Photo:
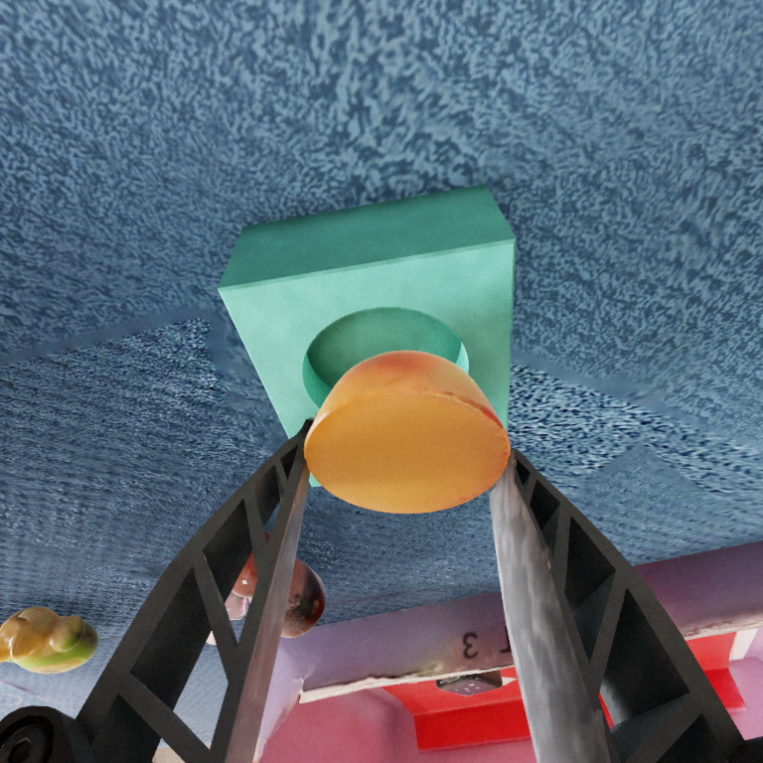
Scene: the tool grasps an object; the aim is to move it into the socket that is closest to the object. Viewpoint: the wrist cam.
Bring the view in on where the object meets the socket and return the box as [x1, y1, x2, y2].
[220, 210, 610, 600]
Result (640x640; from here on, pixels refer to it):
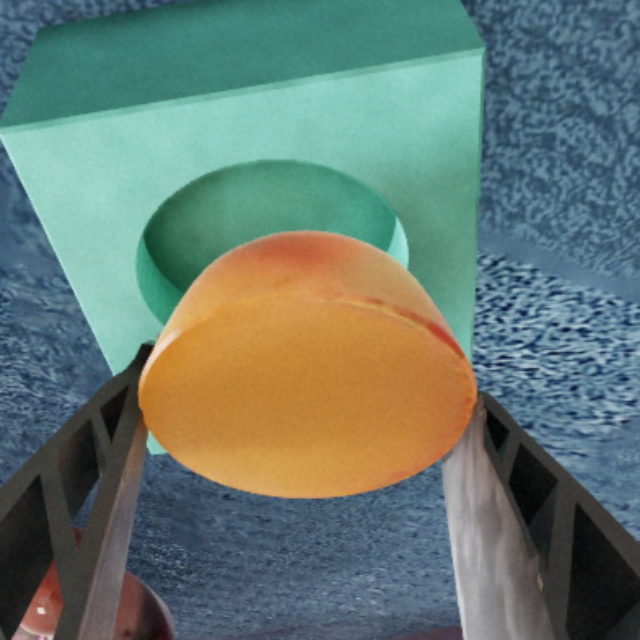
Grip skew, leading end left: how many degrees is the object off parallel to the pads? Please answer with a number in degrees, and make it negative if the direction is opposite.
0
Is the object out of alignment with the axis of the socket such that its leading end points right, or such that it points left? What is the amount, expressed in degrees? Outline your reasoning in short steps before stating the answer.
Leading end at x=304, y=312
10 mm back along its center line: x=305, y=370
If it were straight, that would be at x=310, y=369
The difference has a component of 5.0 px left
At about 7.99 px/mm, that's 5.0 / 7.99 = 0.6 mm
Its rear end leans asin(0.6 / 10) = 3° that way, so its leading end points right
Answer: right, 3 deg
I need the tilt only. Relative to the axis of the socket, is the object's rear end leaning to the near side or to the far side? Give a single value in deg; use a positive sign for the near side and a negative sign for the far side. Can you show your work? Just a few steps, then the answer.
If it were straight, the object would be seen about 46° from end-on
It's seen about 46° from end-on
Its rear end leans 46 - 46 = 0°
Answer: 0
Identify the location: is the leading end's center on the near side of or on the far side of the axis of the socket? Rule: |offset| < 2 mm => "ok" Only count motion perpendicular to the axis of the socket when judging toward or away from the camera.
ok
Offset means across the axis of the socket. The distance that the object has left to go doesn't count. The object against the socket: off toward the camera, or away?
away
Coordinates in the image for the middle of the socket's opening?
x=272, y=273
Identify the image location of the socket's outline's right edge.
x=408, y=261
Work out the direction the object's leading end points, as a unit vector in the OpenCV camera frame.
[0.02, -0.70, 0.72]
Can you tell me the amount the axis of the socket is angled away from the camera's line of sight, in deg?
43 deg
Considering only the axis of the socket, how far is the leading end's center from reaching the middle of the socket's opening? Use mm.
7.4 mm
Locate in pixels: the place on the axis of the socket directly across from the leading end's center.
x=274, y=310
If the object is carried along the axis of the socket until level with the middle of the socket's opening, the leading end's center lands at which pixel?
x=300, y=275
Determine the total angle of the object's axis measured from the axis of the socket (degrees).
4 deg
